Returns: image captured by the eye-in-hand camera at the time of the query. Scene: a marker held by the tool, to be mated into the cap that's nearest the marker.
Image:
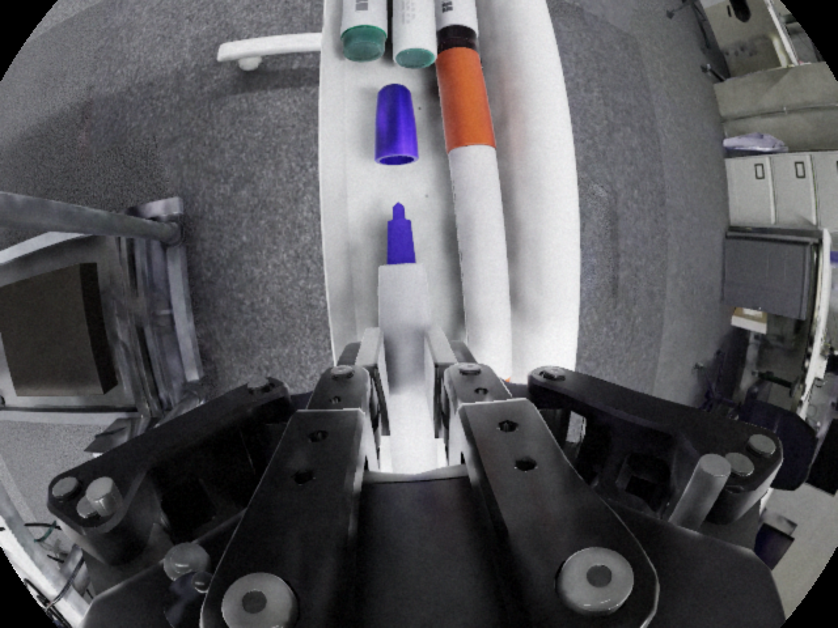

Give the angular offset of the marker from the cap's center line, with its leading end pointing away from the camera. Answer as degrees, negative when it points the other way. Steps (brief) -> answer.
If it were straight, the marker would be seen about 82° from end-on
It's seen about 76° from end-on
Its rear end leans 82 - 76 = 6° toward the camera, so its leading end points away from the camera
Final answer: +6
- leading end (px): (398, 201)
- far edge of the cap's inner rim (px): (396, 164)
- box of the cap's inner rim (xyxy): [379, 155, 413, 164]
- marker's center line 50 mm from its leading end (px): (406, 346)
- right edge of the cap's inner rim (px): (414, 159)
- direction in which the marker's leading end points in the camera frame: [-0.06, -0.99, -0.10]
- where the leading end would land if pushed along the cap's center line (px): (396, 160)
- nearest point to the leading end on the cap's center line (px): (398, 201)
